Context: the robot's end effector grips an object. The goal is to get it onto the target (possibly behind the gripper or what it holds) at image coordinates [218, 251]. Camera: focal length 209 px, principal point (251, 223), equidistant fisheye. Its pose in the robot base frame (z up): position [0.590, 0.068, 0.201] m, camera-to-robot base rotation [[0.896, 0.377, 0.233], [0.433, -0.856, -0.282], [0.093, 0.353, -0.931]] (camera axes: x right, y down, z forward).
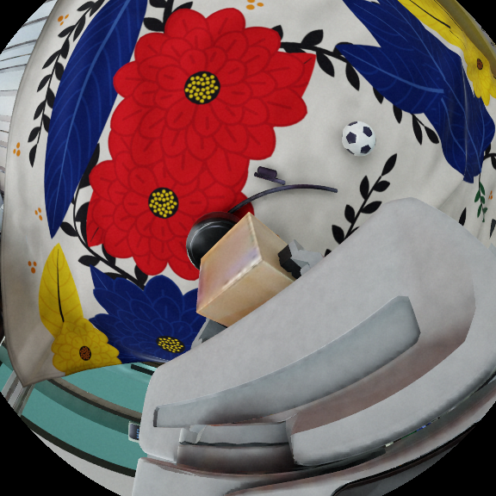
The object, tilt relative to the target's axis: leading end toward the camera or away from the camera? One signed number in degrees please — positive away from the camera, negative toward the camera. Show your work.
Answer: Leading end at (249, 255)
50 mm back along its center line: (258, 299)
If it were straight, that would be at (255, 292)
The difference has a component of 7.9 px away from the camera
At about 1.12 px/mm, that's 7.9 / 1.12 = 7.1 mm
Its tail end leans asin(7.1 / 50) = 8° that way, so its leading end points toward the camera
=> -8
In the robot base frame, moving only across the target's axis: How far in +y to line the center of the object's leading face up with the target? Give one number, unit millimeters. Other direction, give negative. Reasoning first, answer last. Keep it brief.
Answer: Move right ≈ -27.4 mm, along [0.91, 0.43, 0.00]
Move away from the camera ≈ 1.4 mm, along [0.43, -0.91, 0.00]
y: -27.4 × 0.43 + 1.4 × -0.91 = -13.1 mm
=> -13.1
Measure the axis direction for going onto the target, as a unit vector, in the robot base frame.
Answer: [0.00, 0.00, -1.00]
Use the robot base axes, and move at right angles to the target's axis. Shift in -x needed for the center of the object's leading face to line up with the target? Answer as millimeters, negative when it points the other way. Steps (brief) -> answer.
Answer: Move right ≈ -27.4 mm, along [0.91, 0.43, 0.00]
Move away from the camera ≈ 1.4 mm, along [0.43, -0.91, 0.00]
x: -27.4 × 0.91 + 1.4 × 0.43 = -24.3 mm
=> +24.3
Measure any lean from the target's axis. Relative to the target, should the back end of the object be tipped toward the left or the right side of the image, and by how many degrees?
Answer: Toward the left side, 2 degrees
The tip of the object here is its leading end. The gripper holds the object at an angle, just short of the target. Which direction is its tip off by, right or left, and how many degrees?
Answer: Left, 2 degrees
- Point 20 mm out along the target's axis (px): (216, 262)
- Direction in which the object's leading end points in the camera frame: [-0.13, -0.48, 0.87]
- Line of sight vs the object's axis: 38 degrees
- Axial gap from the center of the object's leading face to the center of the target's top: 11.7 mm
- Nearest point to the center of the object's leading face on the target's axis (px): (217, 257)
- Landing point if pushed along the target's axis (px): (248, 248)
